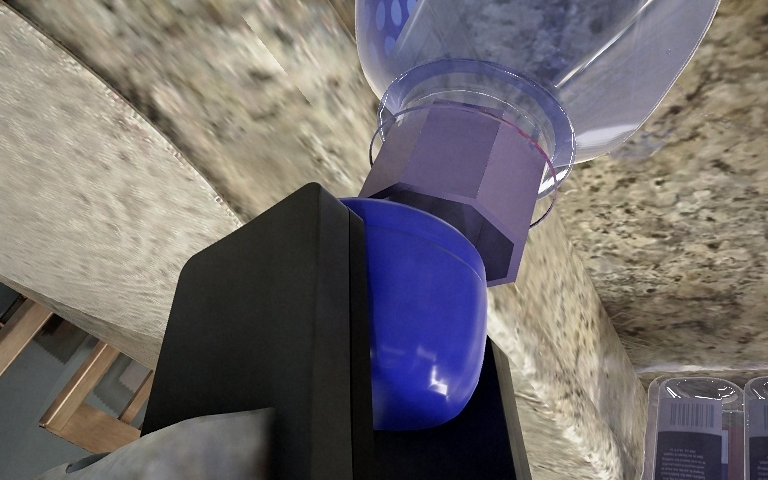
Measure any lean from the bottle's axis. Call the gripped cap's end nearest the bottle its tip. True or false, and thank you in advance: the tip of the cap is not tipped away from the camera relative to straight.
False
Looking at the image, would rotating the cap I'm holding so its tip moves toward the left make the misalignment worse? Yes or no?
Yes
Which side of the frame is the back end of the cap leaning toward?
Right
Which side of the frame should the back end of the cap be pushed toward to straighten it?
Left
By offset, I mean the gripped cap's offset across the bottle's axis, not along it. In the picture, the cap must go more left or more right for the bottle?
More right
